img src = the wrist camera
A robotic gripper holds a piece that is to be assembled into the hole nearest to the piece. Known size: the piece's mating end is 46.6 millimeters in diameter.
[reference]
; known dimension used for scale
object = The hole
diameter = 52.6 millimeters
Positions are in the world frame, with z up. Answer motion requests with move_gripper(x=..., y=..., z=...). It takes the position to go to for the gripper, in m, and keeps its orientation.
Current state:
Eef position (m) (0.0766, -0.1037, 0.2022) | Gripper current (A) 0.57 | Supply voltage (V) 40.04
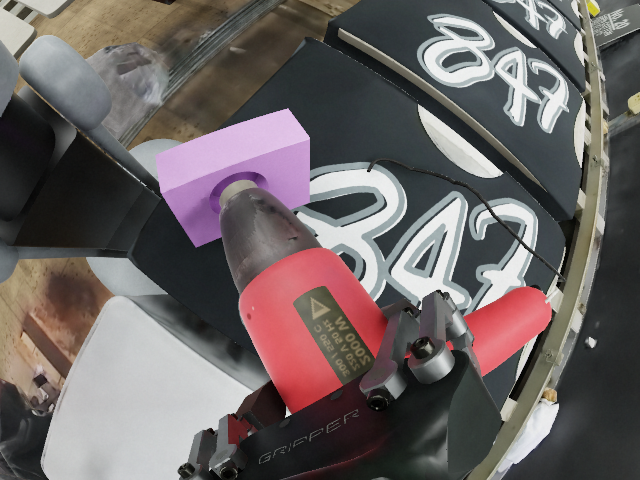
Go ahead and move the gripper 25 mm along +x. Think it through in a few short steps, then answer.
Now at (0.0766, -0.1037, 0.2022)
Move by (0.0250, 0.0000, 0.0000)
x: 0.0766 + 0.0250 = 0.1016
y: -0.1037 + 0.0000 = -0.1037
z: 0.2022 + 0.0000 = 0.2022
Final answer: move_gripper(x=0.1016, y=-0.1037, z=0.2022)
